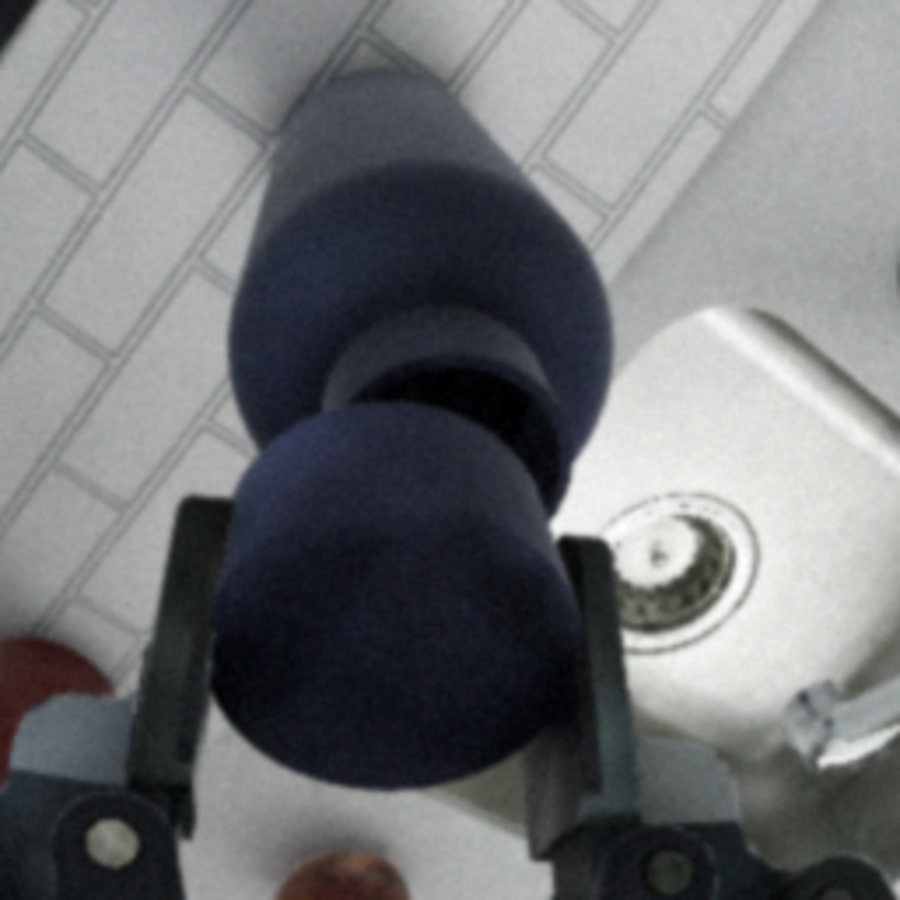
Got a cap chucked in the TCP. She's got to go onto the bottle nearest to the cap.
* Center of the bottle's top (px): (449, 470)
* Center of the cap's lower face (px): (385, 540)
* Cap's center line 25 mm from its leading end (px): (392, 656)
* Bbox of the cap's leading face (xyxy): [225, 397, 543, 661]
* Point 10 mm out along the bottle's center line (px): (457, 504)
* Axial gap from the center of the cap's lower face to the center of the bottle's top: 13.3 mm
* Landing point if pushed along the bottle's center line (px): (380, 492)
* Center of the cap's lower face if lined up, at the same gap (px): (460, 516)
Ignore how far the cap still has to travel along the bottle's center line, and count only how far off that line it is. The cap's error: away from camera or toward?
Away from the camera.
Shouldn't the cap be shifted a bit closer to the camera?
Yes
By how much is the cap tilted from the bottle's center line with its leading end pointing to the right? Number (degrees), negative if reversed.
1
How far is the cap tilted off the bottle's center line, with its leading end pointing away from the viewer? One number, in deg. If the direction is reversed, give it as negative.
-1
